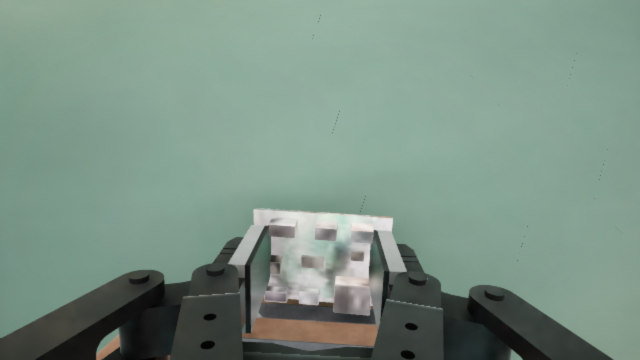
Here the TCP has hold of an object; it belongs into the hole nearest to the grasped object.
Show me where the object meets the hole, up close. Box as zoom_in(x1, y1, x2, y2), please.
zoom_in(170, 70, 460, 360)
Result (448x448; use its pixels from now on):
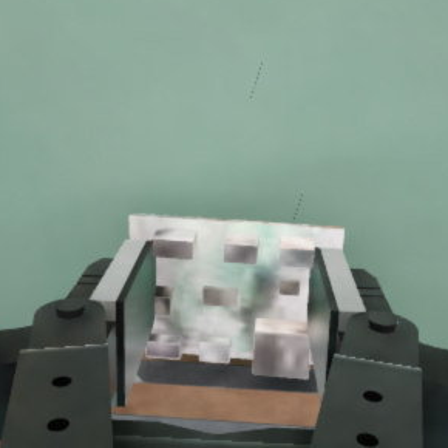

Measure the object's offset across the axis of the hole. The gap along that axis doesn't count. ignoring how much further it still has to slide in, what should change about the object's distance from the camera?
make it closer

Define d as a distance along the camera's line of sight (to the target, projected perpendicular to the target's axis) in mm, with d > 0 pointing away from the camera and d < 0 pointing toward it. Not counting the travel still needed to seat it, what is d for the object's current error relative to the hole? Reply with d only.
2.4

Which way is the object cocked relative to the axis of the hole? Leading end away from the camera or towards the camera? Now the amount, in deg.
10.0 degrees away
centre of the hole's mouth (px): (230,376)
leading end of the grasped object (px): (229,364)
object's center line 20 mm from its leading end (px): (231,295)
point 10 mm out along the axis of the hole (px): (230,338)
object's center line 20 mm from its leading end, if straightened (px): (230,289)
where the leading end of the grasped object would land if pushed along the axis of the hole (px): (229,371)
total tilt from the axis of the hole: 10.0 degrees
